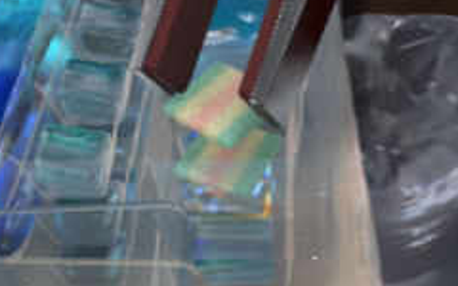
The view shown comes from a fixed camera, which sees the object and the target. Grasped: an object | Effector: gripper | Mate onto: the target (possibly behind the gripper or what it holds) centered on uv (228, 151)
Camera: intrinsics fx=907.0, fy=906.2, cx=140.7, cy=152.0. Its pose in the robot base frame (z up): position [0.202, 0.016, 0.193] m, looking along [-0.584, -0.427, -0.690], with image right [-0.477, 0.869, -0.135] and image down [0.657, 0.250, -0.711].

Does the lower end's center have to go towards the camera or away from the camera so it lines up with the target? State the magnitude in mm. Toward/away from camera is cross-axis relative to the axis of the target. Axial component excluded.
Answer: towards, 0.2 mm

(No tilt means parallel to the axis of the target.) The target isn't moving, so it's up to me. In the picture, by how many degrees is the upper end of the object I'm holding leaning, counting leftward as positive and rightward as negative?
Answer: -3°
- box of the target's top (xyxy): [171, 114, 284, 192]
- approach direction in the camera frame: [0.13, 0.71, 0.69]
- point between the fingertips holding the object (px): x=209, y=95
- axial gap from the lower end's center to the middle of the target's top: 14.5 mm
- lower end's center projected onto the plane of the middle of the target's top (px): x=228, y=151

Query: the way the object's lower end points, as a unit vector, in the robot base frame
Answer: [0.00, -0.07, -1.00]
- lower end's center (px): x=224, y=108
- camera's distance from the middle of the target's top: 22.9 cm

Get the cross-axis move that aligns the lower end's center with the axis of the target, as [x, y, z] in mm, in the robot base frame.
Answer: [0.2, 0.1, 0.0]

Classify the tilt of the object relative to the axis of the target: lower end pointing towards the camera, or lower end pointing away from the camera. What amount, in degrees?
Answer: away, 2°

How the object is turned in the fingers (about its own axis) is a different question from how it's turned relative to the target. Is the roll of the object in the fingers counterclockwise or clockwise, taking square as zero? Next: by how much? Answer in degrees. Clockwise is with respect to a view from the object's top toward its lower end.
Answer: clockwise, 15°
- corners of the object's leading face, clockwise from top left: x=162, y=114, x=218, y=67, x=286, y=101, x=230, y=152
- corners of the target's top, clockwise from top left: x=209, y=114, x=284, y=133, x=249, y=192, x=171, y=169
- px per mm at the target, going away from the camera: 2.8

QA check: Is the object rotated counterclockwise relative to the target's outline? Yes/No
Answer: No

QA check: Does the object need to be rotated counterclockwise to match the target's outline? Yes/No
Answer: Yes

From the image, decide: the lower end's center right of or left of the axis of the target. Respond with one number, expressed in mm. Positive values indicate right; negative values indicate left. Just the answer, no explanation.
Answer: 0.0
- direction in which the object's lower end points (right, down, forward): [0.08, 0.69, 0.72]
